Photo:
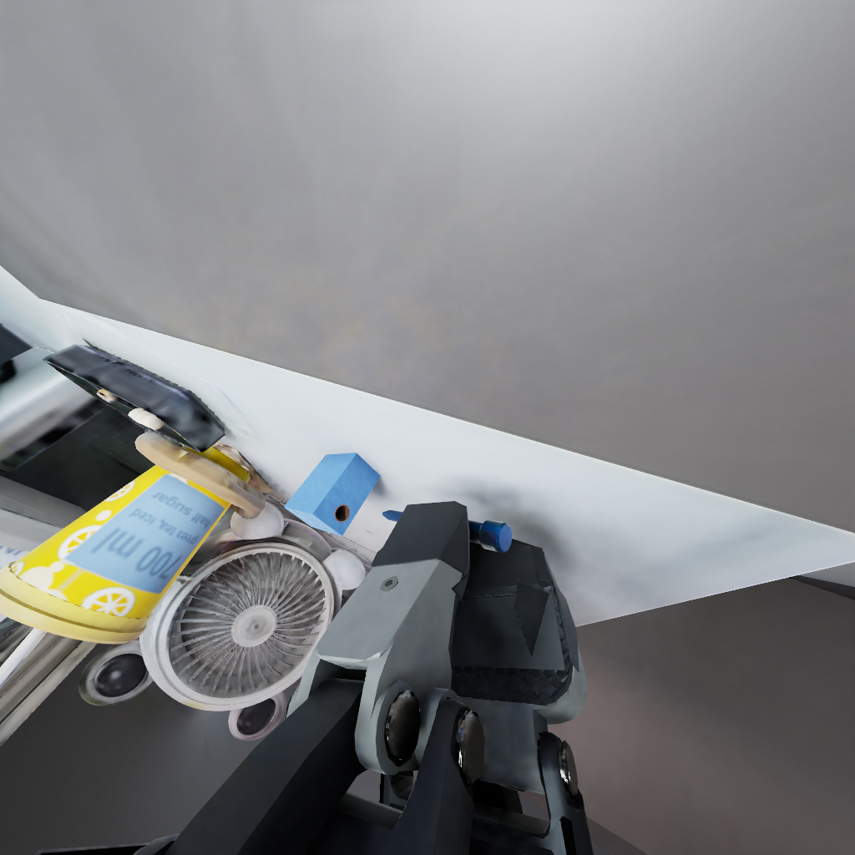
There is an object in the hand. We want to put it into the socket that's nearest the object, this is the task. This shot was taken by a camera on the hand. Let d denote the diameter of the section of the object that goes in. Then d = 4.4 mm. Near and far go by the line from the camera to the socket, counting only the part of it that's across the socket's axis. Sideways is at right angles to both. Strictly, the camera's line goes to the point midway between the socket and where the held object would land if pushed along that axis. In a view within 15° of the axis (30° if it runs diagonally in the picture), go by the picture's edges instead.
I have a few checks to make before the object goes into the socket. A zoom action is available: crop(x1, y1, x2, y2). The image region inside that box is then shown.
crop(320, 450, 420, 550)
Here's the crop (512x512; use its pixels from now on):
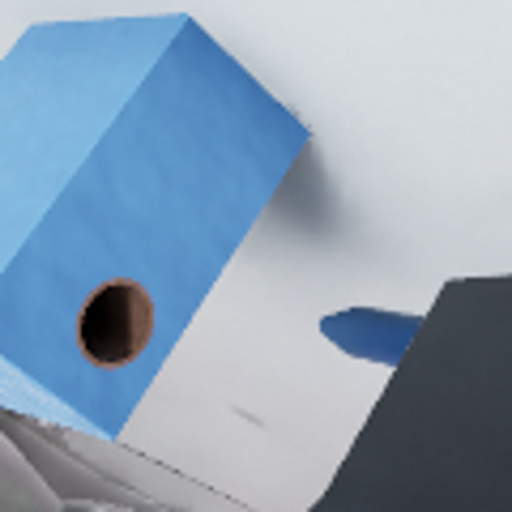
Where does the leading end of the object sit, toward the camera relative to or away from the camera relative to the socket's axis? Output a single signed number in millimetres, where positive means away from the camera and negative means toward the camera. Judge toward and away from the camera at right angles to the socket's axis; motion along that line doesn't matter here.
2
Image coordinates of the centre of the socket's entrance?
(116, 323)
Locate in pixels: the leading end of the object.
(326, 325)
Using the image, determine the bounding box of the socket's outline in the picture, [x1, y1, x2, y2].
[81, 284, 149, 362]
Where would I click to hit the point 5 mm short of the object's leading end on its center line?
(365, 332)
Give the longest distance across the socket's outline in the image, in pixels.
82 px
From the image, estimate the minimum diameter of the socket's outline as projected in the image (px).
66 px
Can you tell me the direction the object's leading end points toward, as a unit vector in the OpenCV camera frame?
[-0.72, 0.08, 0.69]
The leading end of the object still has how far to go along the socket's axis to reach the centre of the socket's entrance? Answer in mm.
29 mm
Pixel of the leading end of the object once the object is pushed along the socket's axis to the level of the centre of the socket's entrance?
(138, 292)
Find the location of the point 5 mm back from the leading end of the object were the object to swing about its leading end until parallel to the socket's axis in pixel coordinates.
(365, 332)
